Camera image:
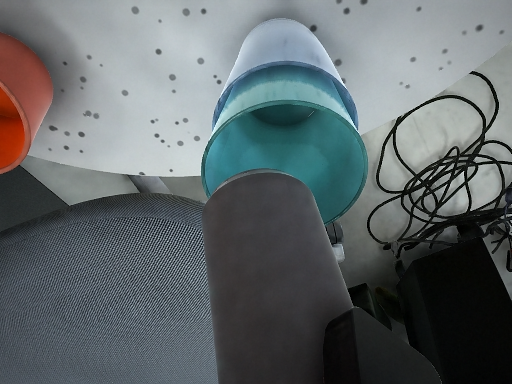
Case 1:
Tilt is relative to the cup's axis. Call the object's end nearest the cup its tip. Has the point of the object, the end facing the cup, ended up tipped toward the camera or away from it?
Toward the camera

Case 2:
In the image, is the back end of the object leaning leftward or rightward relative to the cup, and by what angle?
Rightward, 11°

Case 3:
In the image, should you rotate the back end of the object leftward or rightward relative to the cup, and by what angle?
Leftward, 11°

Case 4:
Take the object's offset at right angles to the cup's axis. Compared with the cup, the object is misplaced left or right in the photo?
Left

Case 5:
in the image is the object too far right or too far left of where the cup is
too far left

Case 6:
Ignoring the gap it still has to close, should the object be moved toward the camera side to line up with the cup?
No

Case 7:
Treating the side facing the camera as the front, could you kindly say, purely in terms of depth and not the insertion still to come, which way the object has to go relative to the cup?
Toward the back

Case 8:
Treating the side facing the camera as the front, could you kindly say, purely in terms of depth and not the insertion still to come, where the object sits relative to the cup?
In front of it
